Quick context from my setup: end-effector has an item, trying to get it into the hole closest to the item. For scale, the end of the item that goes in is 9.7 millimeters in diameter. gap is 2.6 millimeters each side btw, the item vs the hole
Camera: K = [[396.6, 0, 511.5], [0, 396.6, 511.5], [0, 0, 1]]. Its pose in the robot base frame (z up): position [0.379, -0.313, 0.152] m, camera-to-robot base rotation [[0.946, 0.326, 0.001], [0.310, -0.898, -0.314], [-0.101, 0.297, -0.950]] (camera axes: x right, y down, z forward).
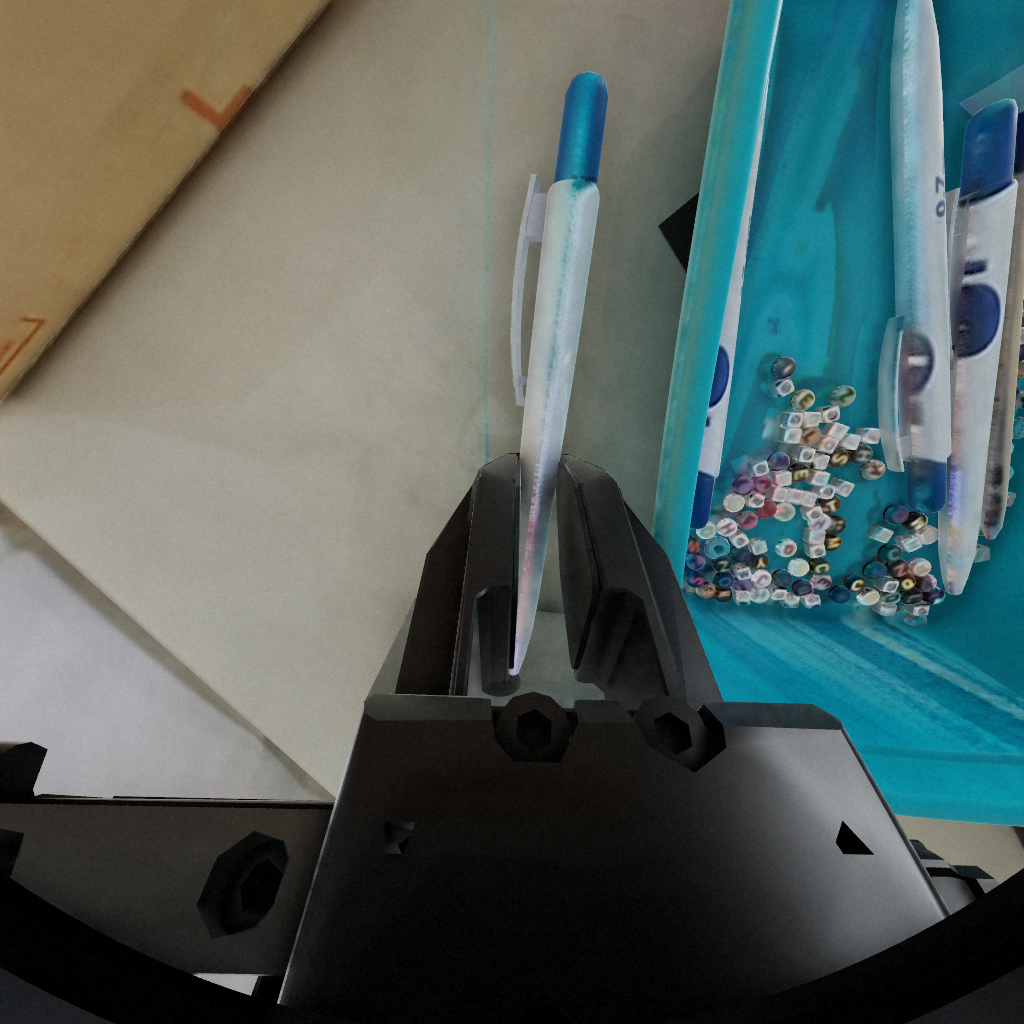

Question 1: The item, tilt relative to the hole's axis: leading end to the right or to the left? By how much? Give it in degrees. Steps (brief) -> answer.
Leading end at (512, 672)
50 mm back along its center line: (531, 519)
If it were straight, that would be at (534, 520)
The difference has a component of 2.6 px to the left
At about 3.72 px/mm, that's 2.6 / 3.72 = 0.7 mm
Its back end leans asin(0.7 / 50) = 1° that way, so its leading end points to the right
So: 1° right

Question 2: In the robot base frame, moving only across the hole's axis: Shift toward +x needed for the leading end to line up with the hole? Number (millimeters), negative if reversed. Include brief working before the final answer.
Move to the right ≈ -4.3 mm, along [0.98, 0.20, -0.02]
Move further from the camera ≈ 3.9 mm, along [-0.02, 0.00, -1.00]
x: -4.3 × 0.98 + 3.9 × -0.02 = -4.3 mm
So: -4.3

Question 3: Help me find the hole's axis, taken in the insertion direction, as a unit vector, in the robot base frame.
[0.20, -0.98, 0.00]

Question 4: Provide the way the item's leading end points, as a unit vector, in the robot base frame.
[0.21, -0.98, 0.00]

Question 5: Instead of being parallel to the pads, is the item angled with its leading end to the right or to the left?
left

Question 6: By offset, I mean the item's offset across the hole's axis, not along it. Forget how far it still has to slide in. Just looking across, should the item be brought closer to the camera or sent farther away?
farther away

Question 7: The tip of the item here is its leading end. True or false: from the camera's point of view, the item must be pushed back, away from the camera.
True

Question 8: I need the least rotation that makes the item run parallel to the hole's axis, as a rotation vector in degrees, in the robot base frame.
[0, 0, -1]
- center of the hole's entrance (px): (497, 679)
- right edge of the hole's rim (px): (520, 682)
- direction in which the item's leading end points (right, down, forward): [-0.10, 0.95, 0.30]
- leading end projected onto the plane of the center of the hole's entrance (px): (510, 690)
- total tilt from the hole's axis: 1°
